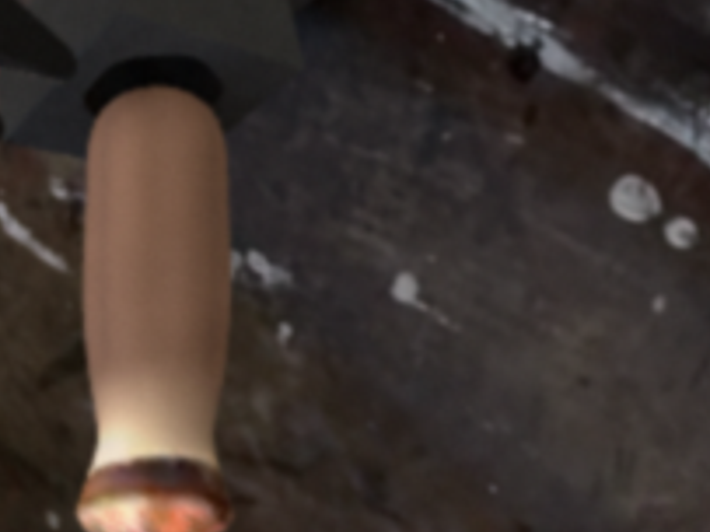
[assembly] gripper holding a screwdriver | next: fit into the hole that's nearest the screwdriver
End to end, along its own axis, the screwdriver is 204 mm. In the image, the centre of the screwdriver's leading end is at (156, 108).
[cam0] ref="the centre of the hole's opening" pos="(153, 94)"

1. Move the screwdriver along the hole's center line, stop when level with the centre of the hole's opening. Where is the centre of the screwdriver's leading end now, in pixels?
(154, 95)

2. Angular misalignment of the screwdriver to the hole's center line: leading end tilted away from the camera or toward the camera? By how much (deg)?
1° away

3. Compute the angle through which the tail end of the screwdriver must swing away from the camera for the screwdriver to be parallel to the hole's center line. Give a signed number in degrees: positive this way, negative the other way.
1

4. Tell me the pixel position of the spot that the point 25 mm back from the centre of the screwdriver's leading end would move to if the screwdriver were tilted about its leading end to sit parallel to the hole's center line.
(171, 197)

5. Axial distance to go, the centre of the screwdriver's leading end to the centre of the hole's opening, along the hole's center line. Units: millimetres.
3.8 mm
